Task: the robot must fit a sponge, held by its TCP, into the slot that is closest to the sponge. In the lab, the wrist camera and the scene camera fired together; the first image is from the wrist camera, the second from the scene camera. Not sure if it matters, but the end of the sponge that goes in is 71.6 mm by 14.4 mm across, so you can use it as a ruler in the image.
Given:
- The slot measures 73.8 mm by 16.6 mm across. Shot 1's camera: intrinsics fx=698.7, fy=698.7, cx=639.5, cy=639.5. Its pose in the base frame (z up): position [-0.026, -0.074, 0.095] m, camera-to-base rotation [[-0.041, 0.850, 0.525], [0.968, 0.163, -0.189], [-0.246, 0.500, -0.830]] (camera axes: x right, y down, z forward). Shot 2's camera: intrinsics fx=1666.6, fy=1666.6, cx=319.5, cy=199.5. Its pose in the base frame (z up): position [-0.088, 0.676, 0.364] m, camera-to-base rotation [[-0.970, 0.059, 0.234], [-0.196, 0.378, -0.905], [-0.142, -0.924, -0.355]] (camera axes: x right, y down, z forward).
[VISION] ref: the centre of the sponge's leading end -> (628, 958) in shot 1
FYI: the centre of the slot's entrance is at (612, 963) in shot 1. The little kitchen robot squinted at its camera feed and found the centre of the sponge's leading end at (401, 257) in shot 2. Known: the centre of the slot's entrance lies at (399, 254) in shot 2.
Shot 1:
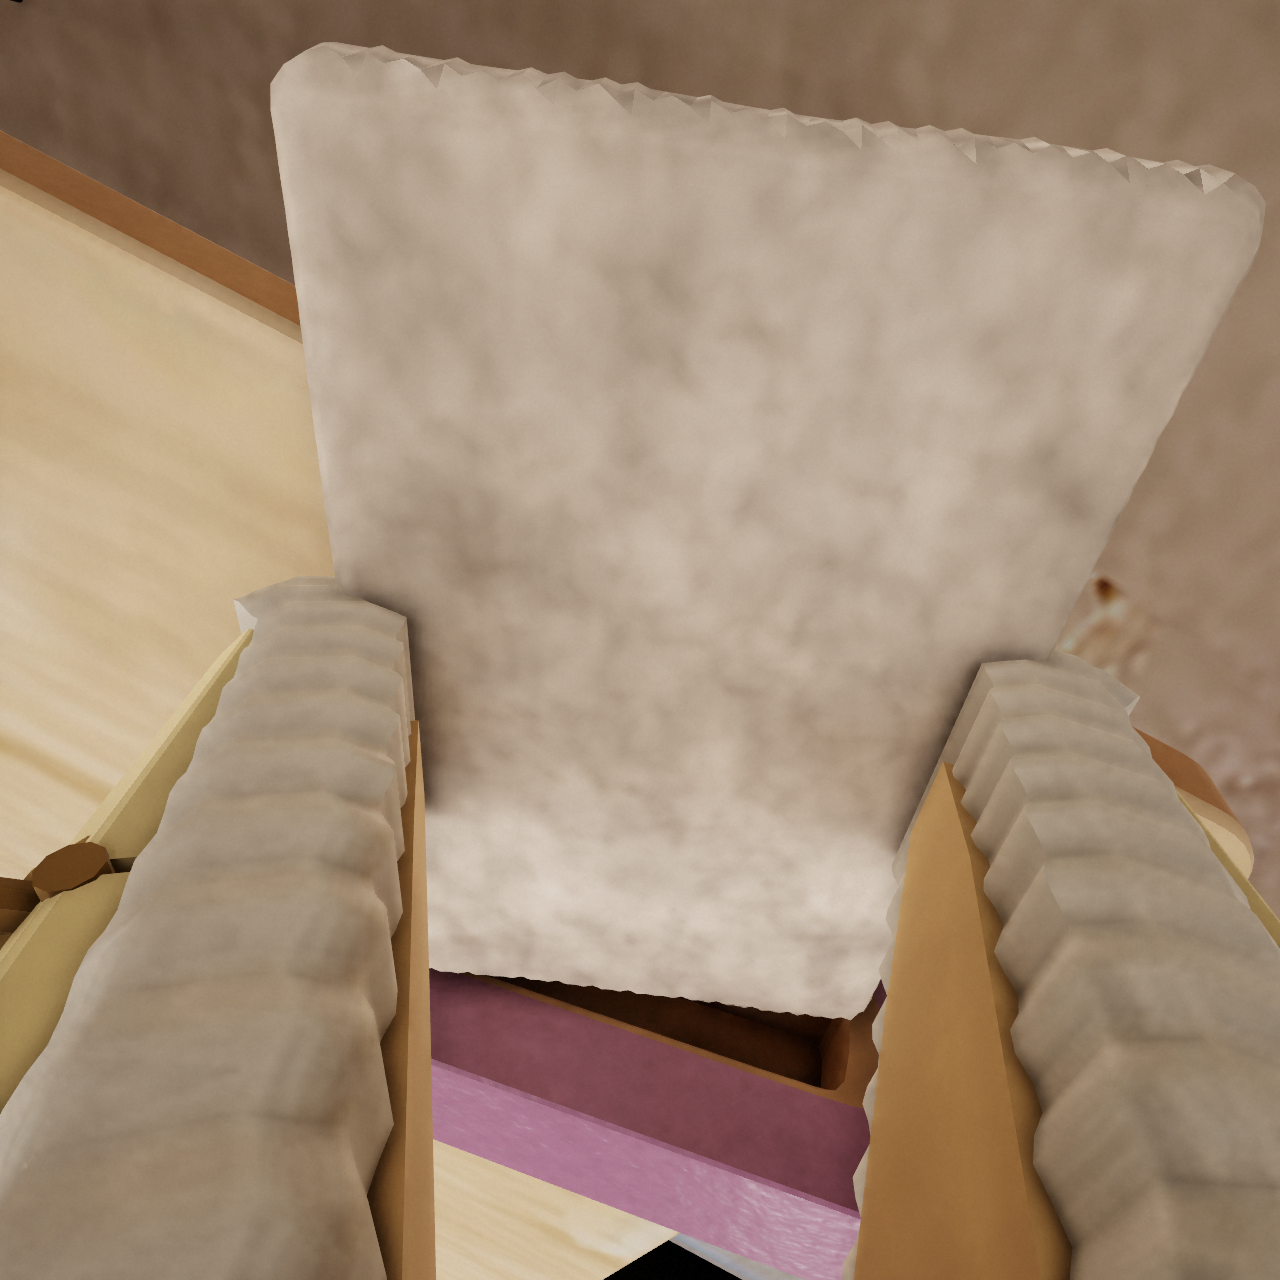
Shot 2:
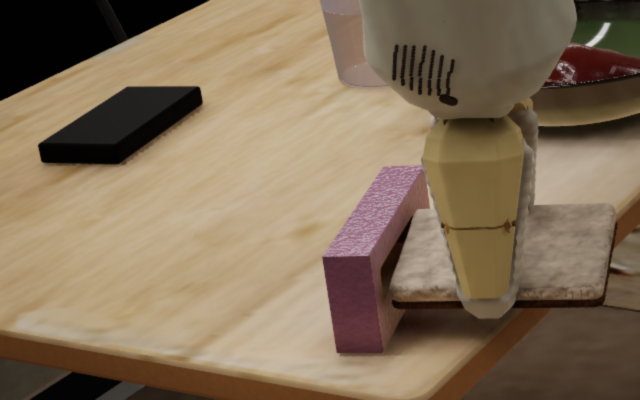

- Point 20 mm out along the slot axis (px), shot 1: (625, 880)
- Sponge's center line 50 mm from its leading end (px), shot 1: (671, 703)
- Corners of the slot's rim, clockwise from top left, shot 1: (423, 856), (849, 989), (849, 1098), (368, 937)
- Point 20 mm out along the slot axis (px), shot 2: (437, 254)
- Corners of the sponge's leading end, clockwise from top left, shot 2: (412, 209), (416, 230), (390, 308), (386, 287)
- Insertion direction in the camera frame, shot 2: [-0.95, 0.03, 0.31]
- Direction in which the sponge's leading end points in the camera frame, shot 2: [-0.95, 0.03, 0.30]
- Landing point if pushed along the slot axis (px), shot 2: (398, 257)
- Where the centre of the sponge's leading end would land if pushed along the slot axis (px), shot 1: (627, 964)
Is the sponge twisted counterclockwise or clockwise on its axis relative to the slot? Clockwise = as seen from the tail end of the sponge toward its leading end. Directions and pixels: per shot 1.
Counterclockwise
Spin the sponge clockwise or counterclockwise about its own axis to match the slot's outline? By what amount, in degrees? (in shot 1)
Clockwise, 12 degrees
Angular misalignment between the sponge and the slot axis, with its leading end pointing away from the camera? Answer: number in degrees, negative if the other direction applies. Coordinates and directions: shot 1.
0
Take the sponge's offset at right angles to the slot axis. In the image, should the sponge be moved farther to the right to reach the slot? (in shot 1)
No
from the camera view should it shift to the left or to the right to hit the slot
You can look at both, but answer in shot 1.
to the left
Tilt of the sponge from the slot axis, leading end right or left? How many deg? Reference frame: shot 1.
Right, 1 degree
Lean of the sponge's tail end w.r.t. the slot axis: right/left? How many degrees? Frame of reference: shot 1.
Left, 1 degree
